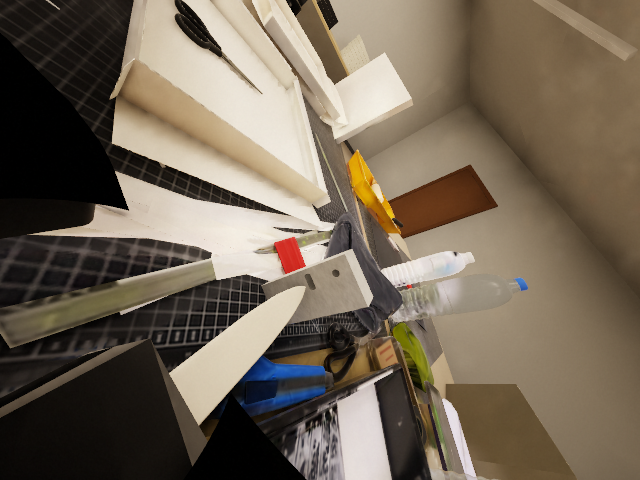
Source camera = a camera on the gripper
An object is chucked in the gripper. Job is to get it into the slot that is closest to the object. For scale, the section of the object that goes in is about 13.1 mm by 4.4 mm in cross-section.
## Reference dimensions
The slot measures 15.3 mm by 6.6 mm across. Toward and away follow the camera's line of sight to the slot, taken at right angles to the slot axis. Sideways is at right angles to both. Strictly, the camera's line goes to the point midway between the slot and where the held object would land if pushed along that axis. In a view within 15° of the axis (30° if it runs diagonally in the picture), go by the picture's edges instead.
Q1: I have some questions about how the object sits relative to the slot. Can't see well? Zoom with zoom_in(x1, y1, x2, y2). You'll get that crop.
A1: zoom_in(250, 240, 350, 340)
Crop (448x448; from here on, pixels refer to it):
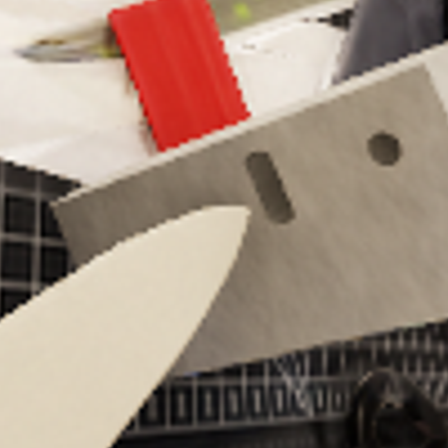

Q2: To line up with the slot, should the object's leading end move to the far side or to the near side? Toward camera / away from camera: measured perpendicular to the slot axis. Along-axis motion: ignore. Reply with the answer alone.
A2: Near side

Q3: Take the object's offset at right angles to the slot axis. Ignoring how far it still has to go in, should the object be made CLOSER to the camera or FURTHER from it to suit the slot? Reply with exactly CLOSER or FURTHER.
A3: CLOSER

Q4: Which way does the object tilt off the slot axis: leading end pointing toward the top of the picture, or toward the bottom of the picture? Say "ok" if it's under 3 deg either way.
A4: Up

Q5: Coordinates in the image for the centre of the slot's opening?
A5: (269, 187)

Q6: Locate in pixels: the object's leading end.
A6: (243, 210)

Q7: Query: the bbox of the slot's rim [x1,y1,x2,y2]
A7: [244, 151, 294, 224]

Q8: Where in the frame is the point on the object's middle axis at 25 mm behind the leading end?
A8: (172, 276)

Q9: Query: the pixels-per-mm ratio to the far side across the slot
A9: 4.1

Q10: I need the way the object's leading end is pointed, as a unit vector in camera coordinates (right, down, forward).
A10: [0.42, -0.24, 0.87]

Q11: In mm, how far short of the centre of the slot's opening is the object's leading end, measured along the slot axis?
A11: 4.1 mm

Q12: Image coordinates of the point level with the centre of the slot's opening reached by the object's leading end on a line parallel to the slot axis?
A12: (253, 202)

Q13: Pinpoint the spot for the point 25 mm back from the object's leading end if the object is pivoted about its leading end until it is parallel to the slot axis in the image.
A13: (170, 266)

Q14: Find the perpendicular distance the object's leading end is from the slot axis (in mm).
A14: 5.3
